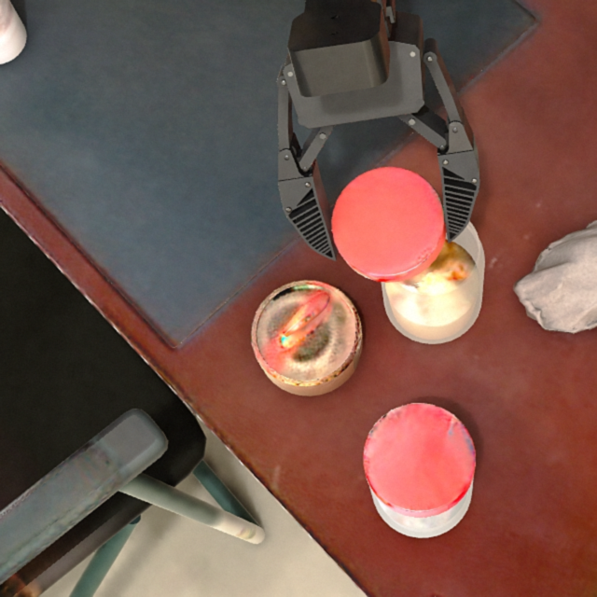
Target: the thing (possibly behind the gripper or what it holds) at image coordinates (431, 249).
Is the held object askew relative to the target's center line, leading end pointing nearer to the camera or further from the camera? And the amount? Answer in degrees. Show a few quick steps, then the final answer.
Leading end at [390, 227]
10 mm back along its center line: [388, 223]
If it were straight, that would be at [389, 221]
The difference has a component of 1.7 px nearer to the camera
At about 1.47 px/mm, that's 1.7 / 1.47 = 1.2 mm
Its back end leans asin(1.2 / 10) = 7° that way, so its leading end points further from the camera
So: 7° further

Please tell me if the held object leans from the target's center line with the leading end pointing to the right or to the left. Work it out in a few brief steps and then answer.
Leading end at [390, 227]
10 mm back along its center line: [388, 223]
If it were straight, that would be at [389, 221]
The difference has a component of 1.6 px to the left
At about 1.58 px/mm, that's 1.6 / 1.58 = 1.0 mm
Its back end leans asin(1.0 / 10) = 6° that way, so its leading end points to the right
So: right

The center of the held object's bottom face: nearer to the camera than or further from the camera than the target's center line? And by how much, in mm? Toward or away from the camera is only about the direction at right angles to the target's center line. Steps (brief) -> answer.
Leading end at [390, 227], target at [431, 249]
Gap along the axis ≈ 31.6 mm
Pushed straight on, it lands at [392, 244]
Its miss has a component of 7.5 px further from the camera
Scale that way ≈ 1.42 px/mm
Offset = 7.5 / 1.42 = 5.3 mm
So: 5.3 mm further

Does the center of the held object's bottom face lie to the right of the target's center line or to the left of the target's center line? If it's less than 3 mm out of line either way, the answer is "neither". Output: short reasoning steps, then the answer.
Leading end at [390, 227], target at [431, 249]
Gap along the axis ≈ 31.6 mm
Pushed straight on, it lands at [392, 244]
Its miss has a component of 38.5 px to the left
Scale that way ≈ 1.52 px/mm
Offset = 38.5 / 1.52 = 25.3 mm
So: left
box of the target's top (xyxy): [382, 204, 480, 295]
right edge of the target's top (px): [480, 245]
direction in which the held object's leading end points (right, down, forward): [0.19, 0.19, 0.96]
